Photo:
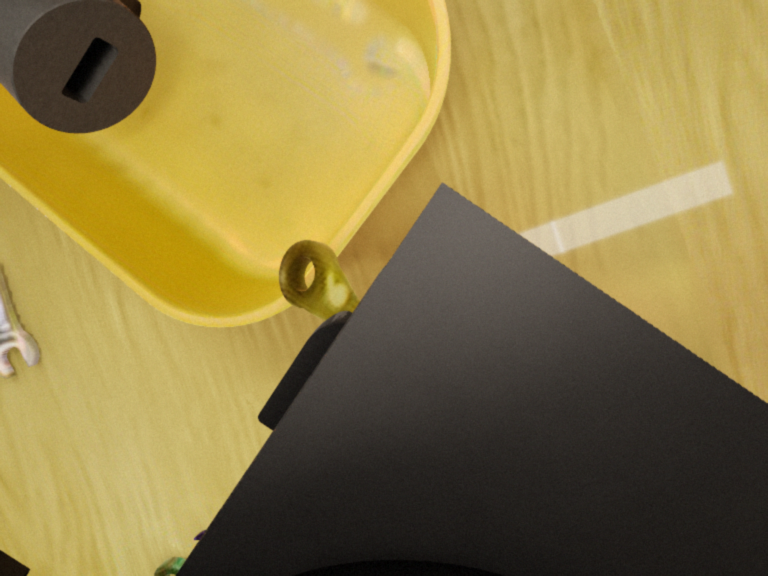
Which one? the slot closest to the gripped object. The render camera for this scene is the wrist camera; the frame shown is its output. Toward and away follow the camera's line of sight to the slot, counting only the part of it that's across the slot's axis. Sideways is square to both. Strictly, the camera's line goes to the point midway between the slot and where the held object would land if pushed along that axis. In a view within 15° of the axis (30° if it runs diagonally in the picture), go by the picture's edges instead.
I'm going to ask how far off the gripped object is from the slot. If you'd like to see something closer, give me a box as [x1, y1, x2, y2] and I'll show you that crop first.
[30, 0, 430, 400]
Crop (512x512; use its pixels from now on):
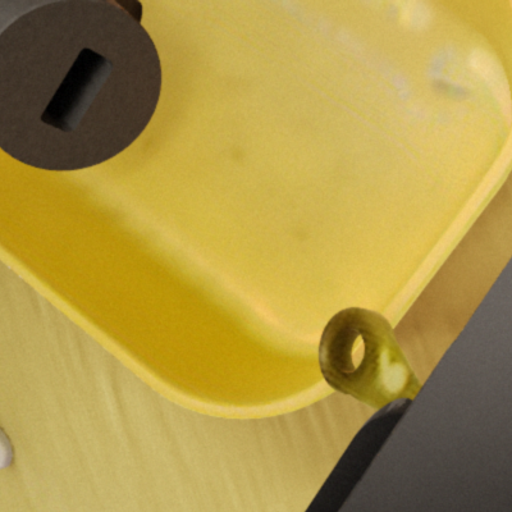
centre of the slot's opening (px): (77, 91)
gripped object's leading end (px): (333, 327)
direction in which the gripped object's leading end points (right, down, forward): [-0.64, -0.57, 0.52]
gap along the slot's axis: 123 mm
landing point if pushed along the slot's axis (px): (86, 85)
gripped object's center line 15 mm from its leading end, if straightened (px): (369, 364)
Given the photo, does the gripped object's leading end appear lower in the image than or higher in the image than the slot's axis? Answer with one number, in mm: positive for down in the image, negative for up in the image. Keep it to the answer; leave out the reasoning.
-3
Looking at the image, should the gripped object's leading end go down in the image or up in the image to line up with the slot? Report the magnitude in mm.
3 mm down
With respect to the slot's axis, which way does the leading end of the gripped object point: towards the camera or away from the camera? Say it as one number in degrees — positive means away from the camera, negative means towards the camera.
+13.7
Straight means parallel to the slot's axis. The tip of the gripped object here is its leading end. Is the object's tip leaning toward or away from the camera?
It's leaning away from the camera.
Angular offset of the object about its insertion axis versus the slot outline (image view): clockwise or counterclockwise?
counterclockwise
